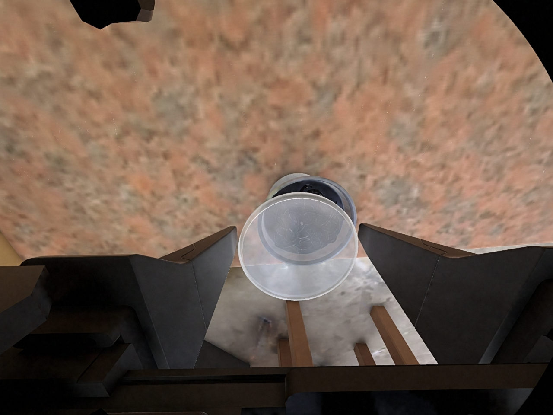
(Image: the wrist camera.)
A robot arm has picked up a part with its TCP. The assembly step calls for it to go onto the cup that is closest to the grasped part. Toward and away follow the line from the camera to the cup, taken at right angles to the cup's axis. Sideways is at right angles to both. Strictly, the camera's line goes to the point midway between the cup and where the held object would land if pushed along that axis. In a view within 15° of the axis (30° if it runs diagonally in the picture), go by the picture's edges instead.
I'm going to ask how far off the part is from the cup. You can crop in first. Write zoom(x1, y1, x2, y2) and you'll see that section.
zoom(130, 50, 380, 300)
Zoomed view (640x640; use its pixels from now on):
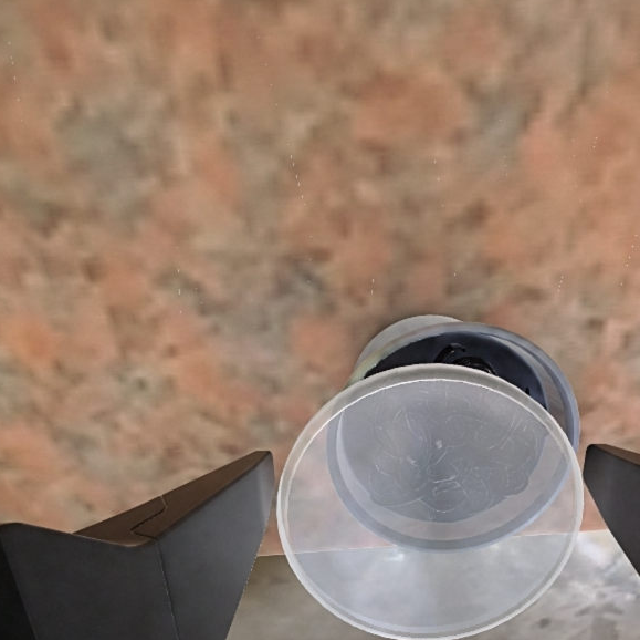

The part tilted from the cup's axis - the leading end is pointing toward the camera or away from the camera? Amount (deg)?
4° away

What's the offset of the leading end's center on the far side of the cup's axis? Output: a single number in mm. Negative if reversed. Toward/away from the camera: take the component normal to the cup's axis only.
5

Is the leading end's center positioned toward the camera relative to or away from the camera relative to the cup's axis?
away

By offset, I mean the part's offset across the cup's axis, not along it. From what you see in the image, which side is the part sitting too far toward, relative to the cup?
The left

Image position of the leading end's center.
(427, 508)

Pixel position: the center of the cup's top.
(454, 451)

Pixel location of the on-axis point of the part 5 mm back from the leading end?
(430, 517)

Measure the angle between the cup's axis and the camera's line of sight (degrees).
30

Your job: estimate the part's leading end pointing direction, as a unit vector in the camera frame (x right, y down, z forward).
[-0.01, -0.29, 0.96]

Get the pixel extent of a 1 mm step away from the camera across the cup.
2.9

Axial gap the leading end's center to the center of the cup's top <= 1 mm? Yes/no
no

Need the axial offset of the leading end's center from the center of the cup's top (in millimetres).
16

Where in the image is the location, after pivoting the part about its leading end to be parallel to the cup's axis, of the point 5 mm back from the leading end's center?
(430, 519)

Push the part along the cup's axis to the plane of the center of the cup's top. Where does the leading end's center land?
(419, 477)
